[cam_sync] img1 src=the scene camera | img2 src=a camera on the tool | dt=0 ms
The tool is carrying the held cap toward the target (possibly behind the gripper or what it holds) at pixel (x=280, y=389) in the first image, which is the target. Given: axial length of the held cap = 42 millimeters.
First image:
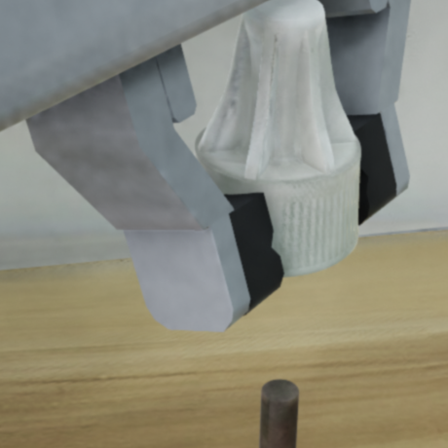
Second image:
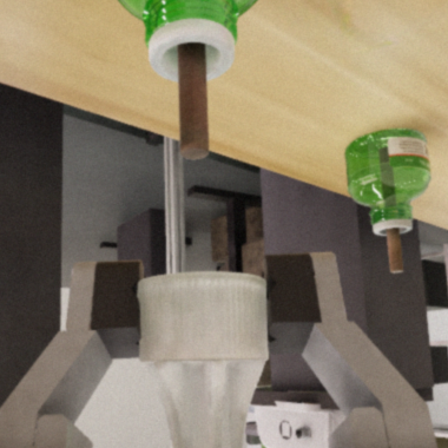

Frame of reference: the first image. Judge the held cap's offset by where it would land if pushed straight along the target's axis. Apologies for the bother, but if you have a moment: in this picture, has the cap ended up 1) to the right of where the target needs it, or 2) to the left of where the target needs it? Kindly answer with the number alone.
2

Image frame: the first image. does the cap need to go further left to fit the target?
no

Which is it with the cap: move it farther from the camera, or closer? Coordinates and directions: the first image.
Move it closer to the camera, 2.1 mm.

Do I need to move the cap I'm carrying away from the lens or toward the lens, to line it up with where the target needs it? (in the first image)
I need to move it toward the lens.
